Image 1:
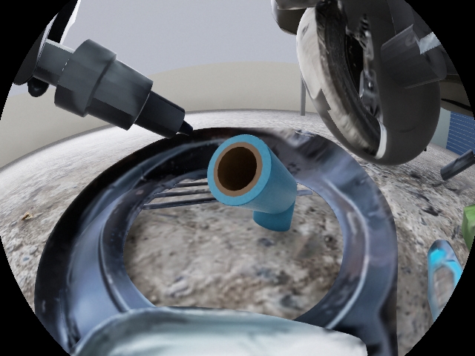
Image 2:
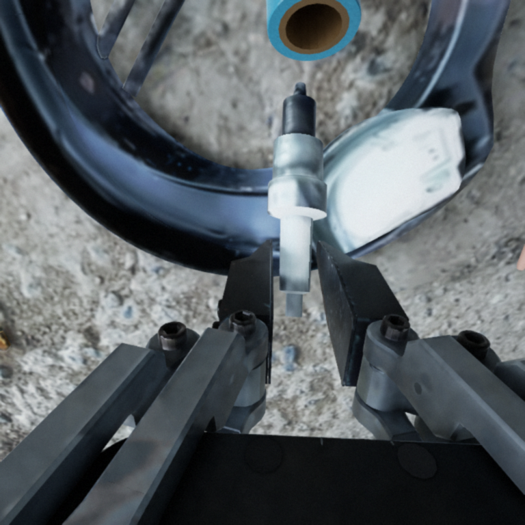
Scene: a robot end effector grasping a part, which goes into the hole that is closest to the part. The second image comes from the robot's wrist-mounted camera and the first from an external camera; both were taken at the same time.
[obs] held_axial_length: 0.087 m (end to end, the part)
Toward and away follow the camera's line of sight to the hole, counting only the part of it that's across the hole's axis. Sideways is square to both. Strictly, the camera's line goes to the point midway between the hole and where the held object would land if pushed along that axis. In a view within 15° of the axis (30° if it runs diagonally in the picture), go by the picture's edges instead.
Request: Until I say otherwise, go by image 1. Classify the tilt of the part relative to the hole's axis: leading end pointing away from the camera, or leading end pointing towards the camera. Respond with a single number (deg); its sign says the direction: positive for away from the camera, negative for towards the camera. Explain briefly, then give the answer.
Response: If it were straight, the part would be seen about 56° from end-on
It's seen about 59° from end-on
Its tail end leans 59 - 56 = 3° away from the camera, so its leading end points towards the camera
Answer: -3
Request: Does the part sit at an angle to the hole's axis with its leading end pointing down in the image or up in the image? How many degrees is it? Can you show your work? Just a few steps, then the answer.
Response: Leading end at (189, 130)
30 mm back along its center line: (122, 95)
If it were straight, that would be at (125, 92)
The difference has a component of 4.4 px down in the image
At about 3.24 px/mm, that's 4.4 / 3.24 = 1.4 mm
Its tail end leans asin(1.4 / 30) = 3° that way, so its leading end points up in the image
Answer: Up, 3°
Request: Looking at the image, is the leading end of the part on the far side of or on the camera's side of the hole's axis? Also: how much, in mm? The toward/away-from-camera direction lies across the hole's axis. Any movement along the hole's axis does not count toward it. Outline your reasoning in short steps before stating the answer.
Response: Image 1: leading end at (189, 130), hole at (235, 168)
Image 2: leading end at (300, 85), hole at (313, 28)
Let g be the gap along the axis, d the offset away from image 1's camera, and s the offset downward in image 1
s ≈ -3.5 mm
In image 1 it looks 23.3 mm out along the axis: 0.59 g + 0.81 d + 0.03 s = 23.3
In image 2 it looks 17.0 mm out along the axis: 0.75 g - 0.27 d + 0.6 s = 17.0
Solving: g = 28.4 mm, d = 8.2 mm
Answer: Far side, 8.2 mm
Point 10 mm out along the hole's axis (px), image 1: (224, 161)
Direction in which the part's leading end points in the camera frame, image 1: [0.56, 0.23, 0.79]
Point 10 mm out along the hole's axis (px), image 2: (314, 50)
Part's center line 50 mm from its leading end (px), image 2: (297, 215)
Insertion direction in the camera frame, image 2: [-0.03, -0.99, 0.13]
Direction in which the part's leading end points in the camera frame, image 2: [0.03, -0.99, 0.10]
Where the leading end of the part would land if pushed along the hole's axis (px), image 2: (297, 17)
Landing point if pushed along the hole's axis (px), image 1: (228, 155)
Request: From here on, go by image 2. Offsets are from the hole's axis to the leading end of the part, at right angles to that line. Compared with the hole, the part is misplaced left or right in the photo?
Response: Left
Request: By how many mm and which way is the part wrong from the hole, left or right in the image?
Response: 6.1 mm left
